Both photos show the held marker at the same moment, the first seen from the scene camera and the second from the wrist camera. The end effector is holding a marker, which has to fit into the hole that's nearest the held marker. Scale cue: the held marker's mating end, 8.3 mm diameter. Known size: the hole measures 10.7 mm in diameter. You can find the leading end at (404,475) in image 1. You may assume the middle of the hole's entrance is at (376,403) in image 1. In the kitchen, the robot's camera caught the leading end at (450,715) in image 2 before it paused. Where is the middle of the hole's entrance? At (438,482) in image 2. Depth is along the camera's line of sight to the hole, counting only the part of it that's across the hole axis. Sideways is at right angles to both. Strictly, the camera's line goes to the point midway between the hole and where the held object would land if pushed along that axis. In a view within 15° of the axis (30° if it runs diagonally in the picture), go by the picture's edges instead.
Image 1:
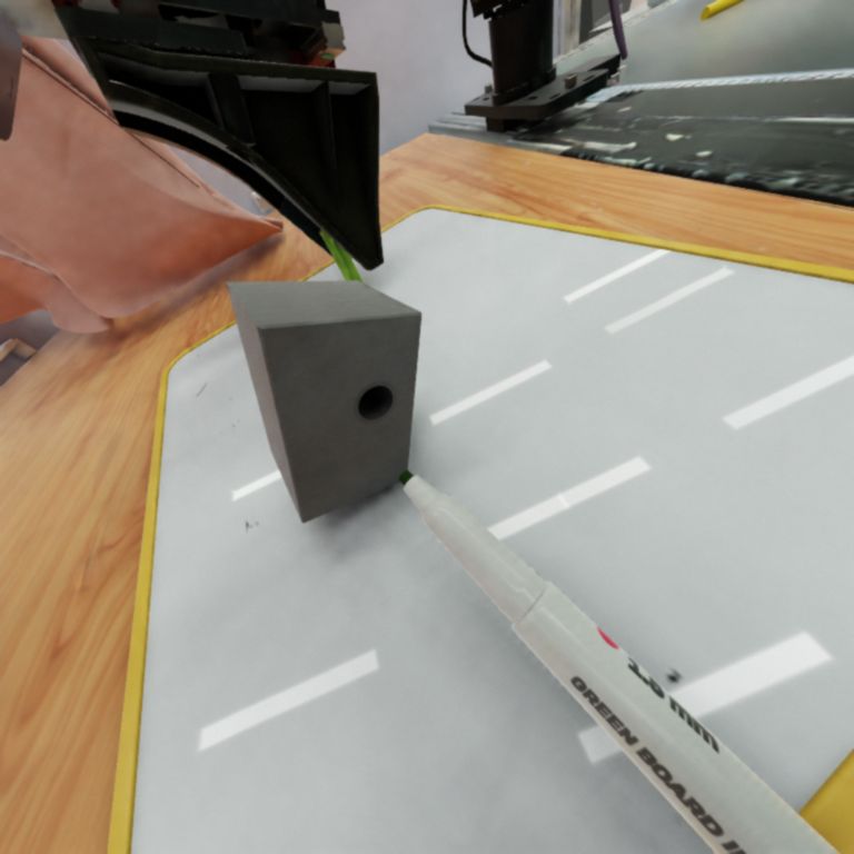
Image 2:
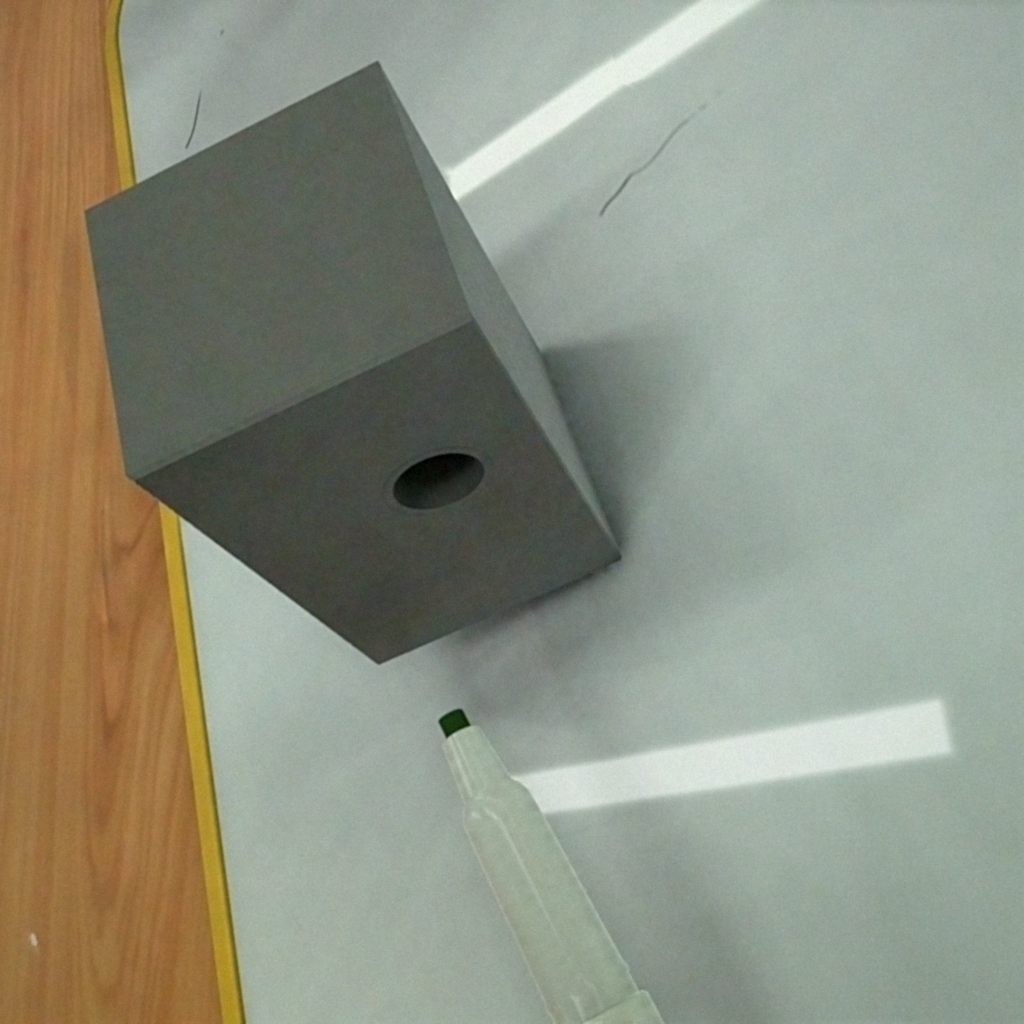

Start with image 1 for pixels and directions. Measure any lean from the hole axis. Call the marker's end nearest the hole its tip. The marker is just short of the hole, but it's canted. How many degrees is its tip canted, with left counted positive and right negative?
+3.1°
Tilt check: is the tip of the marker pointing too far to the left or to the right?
left
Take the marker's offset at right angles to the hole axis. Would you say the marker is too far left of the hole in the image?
Yes
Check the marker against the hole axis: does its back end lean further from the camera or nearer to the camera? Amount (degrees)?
Further, 10.6°
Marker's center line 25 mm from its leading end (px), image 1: (494,567)
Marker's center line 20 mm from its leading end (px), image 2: (538,891)
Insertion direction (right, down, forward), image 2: [-0.29, -0.82, 0.50]
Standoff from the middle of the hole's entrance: 25.9 mm
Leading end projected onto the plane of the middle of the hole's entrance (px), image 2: (392,514)
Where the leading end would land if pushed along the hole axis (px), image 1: (353,415)
